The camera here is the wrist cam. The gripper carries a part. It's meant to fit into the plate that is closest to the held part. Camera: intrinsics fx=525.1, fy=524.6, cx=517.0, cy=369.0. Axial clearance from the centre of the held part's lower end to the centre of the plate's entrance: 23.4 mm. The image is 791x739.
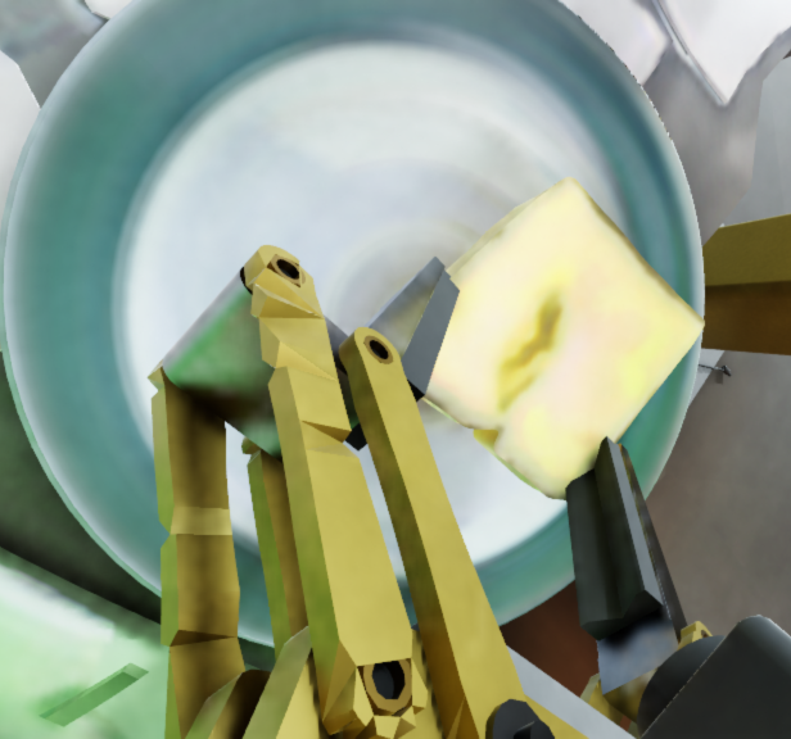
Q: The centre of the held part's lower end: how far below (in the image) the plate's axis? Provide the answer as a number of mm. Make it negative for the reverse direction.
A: -4.2
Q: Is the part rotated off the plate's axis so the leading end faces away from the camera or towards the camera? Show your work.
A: If it were straight, the part would be seen about 27° from end-on
It's seen about 24° from end-on
Its rear end leans 27 - 24 = 3° towards the camera, so its leading end points away from the camera
Final answer: Away
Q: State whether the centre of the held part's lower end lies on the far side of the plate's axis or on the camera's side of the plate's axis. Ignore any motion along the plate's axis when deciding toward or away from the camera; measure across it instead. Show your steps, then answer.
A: Leading end at (536,339), plate at (468,342)
Gap along the axis ≈ 23.4 mm
Pushed straight in, it lands at (510,336)
Its miss has a component of 41.6 px away from the camera
Scale that way ≈ 2.36 px/mm
Offset = 41.6 / 2.36 = 17.6 mm
Final answer: Far side
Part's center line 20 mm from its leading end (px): (562,342)
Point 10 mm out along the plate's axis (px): (477,343)
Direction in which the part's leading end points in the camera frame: [-0.38, -0.10, 0.92]
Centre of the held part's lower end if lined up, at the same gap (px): (490,345)
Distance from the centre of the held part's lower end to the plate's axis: 18.1 mm
